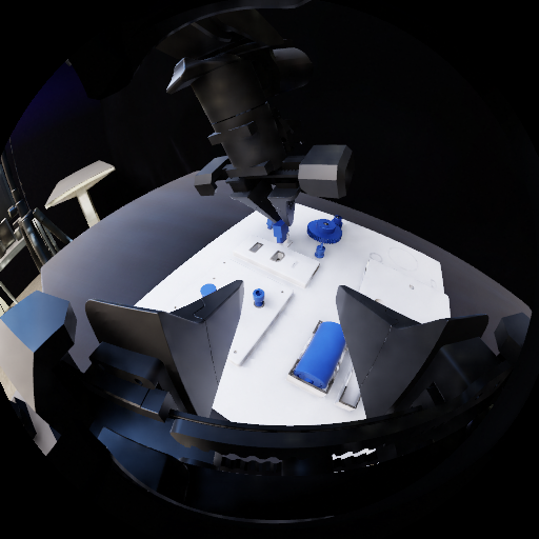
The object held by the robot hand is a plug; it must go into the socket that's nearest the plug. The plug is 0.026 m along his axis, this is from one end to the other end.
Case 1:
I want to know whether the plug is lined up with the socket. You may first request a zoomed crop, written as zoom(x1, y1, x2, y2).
zoom(220, 180, 330, 290)
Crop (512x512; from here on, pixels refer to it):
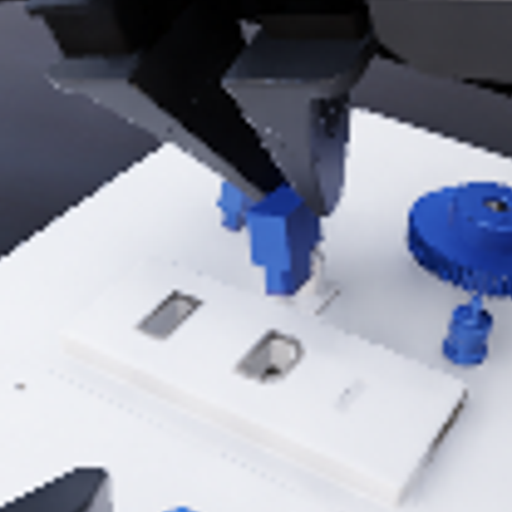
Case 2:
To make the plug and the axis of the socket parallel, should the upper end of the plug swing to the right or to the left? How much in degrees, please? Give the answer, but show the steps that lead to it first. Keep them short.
Leading end at [292, 284]
20 mm back along its center line: [284, 221]
If it were straight, that would be at [296, 226]
The difference has a component of 12.6 px to the left
At about 3.62 px/mm, that's 12.6 / 3.62 = 3.5 mm
Its upper end leans asin(3.5 / 20) = 10° that way, so its leading end points to the right
So: 10° right
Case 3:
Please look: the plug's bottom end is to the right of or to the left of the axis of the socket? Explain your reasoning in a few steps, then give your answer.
Leading end at [292, 284], socket at [272, 358]
Gap along the axis ≈ 22.4 mm
Pushed straight in, it lands at [287, 343]
Its miss has a component of 13.6 px to the right
Scale that way ≈ 3.32 px/mm
Offset = 13.6 / 3.32 = 4.1 mm
So: right
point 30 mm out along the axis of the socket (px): [278, 276]
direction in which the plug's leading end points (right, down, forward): [0.14, 0.81, 0.58]
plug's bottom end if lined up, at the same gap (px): [276, 298]
